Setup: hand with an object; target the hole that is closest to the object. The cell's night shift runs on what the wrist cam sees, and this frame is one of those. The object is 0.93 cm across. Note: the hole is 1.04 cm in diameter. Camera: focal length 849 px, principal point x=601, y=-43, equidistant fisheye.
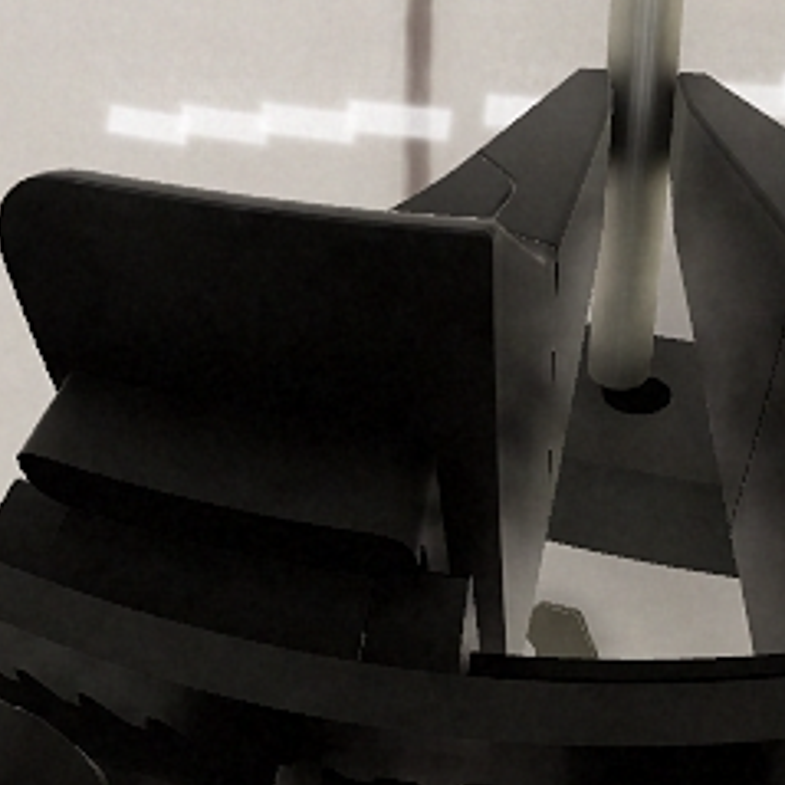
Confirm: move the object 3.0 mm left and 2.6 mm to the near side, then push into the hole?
No. That move goes the wrong way. Move the object 3.0 mm right and 2.6 mm to the near side. Then guide it straight in.
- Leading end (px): x=618, y=374
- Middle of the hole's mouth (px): x=636, y=393
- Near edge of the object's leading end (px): x=616, y=393
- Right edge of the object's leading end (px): x=649, y=377
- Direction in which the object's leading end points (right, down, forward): [-0.05, 0.98, 0.16]
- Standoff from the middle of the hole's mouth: 1.4 mm
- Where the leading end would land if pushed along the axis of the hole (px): x=617, y=382
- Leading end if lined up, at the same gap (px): x=637, y=386
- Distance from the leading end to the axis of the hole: 3.9 mm
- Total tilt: 1 degree
